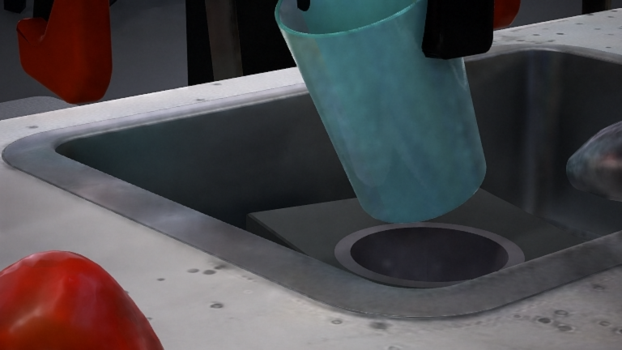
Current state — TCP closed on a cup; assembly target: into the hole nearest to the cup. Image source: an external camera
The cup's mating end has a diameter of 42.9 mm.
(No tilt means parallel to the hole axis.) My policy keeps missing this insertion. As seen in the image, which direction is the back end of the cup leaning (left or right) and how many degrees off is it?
Left, 17 degrees

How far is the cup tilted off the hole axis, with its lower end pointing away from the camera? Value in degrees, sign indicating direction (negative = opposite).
18

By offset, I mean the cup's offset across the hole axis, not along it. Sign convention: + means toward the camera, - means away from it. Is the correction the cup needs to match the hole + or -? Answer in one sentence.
The correction is +.

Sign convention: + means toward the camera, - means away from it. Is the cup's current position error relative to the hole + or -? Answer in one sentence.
The error is -.

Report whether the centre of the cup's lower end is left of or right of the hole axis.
left
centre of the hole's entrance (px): [429, 253]
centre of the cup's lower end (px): [423, 183]
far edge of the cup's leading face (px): [418, 148]
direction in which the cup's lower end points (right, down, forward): [0.31, 0.79, 0.52]
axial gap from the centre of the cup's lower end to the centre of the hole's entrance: 18.8 mm
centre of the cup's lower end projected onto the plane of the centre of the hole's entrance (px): [421, 245]
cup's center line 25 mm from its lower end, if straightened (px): [425, 100]
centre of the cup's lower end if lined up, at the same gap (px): [431, 190]
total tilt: 25 deg
